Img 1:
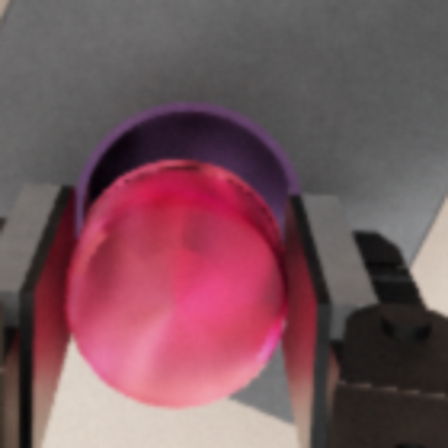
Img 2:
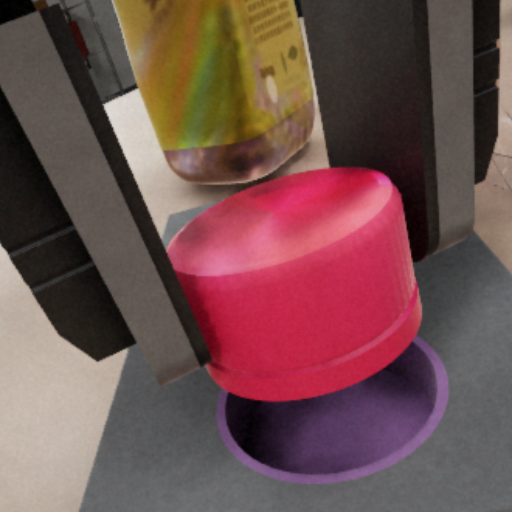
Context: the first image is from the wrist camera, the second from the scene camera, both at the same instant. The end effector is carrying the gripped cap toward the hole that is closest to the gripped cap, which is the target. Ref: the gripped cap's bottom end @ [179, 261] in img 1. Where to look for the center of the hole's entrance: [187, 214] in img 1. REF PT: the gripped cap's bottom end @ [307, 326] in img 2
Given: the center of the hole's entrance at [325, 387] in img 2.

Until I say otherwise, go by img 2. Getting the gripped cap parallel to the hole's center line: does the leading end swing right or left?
left
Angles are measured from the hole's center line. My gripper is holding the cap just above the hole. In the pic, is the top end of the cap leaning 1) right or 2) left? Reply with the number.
2
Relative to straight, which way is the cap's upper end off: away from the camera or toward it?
Its upper end is off away from the camera.
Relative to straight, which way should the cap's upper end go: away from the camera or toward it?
Its upper end should go toward the camera.
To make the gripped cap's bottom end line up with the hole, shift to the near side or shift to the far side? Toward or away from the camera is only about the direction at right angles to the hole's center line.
far side
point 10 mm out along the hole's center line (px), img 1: [187, 239]
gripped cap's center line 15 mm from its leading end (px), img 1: [176, 302]
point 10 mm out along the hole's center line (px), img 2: [312, 337]
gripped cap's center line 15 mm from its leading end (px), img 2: [277, 226]
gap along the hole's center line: 13.7 mm
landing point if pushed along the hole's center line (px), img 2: [325, 397]
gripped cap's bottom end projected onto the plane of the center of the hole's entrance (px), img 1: [181, 225]
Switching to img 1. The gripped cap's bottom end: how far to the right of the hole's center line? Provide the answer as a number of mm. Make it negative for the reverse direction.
-1.0
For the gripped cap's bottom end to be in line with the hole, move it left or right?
right
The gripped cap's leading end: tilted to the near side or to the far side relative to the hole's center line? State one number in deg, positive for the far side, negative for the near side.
+3
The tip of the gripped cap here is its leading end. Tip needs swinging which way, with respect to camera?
Toward the camera.
